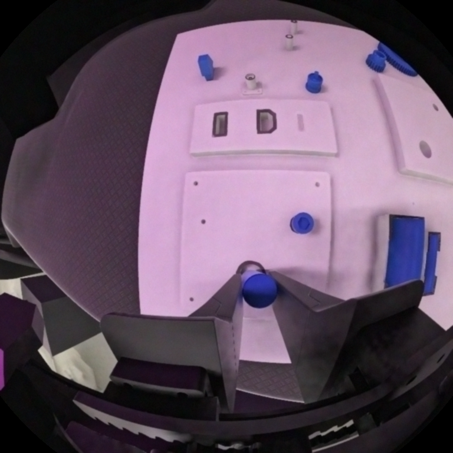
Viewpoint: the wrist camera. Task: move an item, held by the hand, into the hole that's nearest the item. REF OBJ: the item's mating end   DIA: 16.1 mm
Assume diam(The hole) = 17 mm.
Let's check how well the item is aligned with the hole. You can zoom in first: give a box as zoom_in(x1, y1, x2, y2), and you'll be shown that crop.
zoom_in(200, 240, 300, 340)
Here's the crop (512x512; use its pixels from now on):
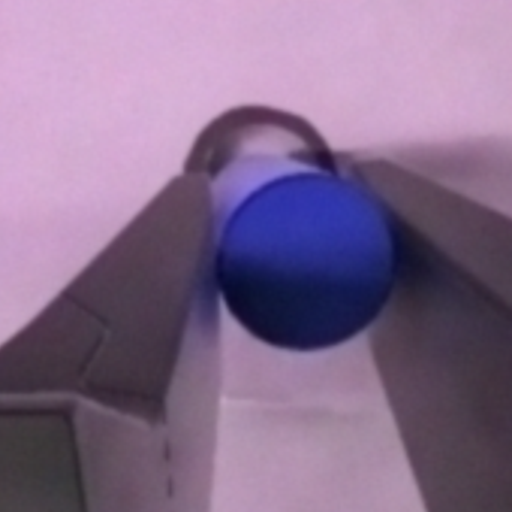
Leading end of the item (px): (262, 211)
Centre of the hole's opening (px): (260, 184)
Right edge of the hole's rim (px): (322, 186)
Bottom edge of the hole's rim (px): (259, 244)
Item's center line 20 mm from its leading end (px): (275, 227)
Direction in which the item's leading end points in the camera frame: [0.05, 0.18, 0.98]
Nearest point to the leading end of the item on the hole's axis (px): (258, 189)
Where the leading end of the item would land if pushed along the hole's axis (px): (264, 206)
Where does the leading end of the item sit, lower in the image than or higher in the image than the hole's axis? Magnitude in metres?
0.0031 m lower
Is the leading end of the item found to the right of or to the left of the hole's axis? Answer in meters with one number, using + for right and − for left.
0.0006
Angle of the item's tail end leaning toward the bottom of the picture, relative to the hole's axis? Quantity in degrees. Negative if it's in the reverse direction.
-8.9
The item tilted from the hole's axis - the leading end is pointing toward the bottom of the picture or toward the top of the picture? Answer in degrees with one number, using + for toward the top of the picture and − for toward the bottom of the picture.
-8.9
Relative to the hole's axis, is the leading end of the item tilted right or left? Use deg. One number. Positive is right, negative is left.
-9.7
